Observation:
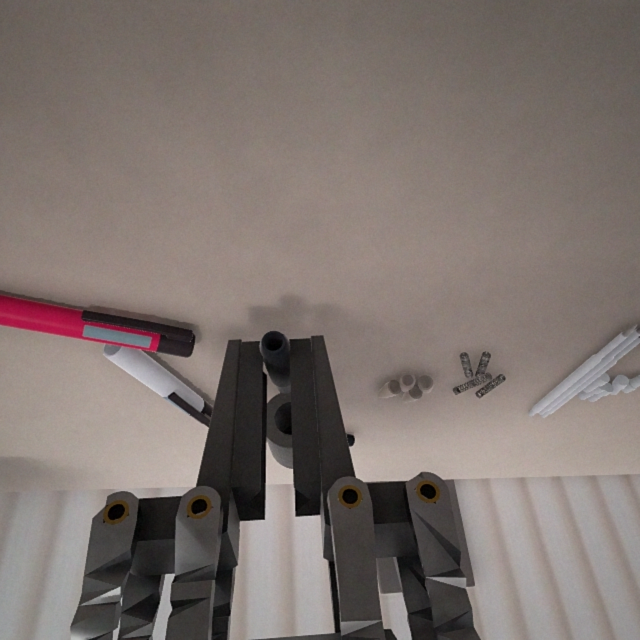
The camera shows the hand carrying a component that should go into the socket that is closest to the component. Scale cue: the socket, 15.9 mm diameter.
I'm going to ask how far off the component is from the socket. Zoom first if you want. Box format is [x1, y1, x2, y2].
[210, 290, 380, 460]
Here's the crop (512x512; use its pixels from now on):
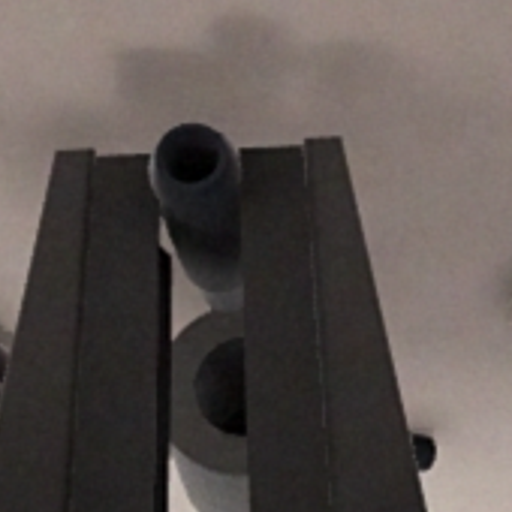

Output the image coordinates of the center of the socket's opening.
[245, 385]

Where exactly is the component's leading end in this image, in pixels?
[227, 284]

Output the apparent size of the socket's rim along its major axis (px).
105

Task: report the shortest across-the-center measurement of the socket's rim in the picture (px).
98

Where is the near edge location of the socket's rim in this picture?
[256, 434]

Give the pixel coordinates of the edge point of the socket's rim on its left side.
[194, 397]

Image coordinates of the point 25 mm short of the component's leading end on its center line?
[212, 229]

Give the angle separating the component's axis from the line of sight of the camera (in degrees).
17

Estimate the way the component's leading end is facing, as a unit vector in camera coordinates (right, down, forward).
[0.01, 0.41, 0.91]

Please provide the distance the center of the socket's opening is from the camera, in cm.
21.9 cm

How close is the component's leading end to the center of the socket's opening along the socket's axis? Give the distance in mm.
21.7 mm

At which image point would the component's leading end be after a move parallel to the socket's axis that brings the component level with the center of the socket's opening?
[240, 344]

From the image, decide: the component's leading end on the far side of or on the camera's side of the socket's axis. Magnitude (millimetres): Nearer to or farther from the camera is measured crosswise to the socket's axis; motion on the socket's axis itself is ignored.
6.7 mm to the far side

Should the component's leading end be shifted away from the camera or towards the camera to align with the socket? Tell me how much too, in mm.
6.7 mm towards

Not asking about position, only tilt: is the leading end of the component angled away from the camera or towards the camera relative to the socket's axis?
Away

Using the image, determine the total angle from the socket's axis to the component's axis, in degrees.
9
